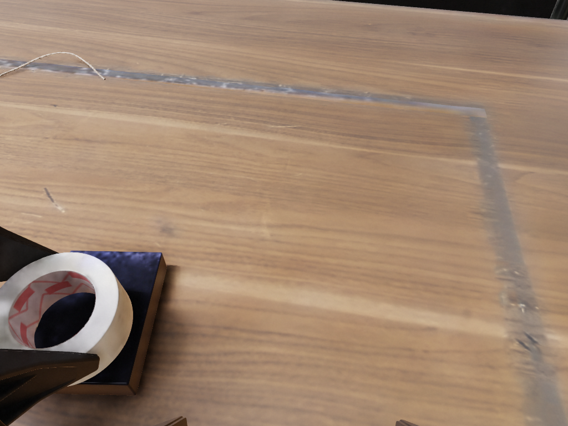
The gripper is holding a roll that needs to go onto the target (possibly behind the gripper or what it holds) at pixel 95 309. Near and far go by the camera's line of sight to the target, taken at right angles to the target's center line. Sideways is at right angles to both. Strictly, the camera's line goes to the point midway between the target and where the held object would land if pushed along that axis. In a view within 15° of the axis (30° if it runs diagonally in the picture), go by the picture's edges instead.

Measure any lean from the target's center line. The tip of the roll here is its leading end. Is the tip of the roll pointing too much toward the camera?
No
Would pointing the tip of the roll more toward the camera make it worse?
No
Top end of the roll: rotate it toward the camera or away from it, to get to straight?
Away
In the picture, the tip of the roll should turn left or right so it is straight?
left
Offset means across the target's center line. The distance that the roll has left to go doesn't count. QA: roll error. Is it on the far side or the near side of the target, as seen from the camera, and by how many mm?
Near side, 12.9 mm
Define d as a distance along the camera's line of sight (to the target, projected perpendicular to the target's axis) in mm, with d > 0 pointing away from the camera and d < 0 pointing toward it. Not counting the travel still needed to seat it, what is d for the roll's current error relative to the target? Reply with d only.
-12.9
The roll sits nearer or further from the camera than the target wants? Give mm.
Nearer, 12.9 mm.
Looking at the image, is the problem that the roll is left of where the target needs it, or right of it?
It's left of it.
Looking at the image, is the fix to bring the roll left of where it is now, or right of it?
The fix is to bring it right.
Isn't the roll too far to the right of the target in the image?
No
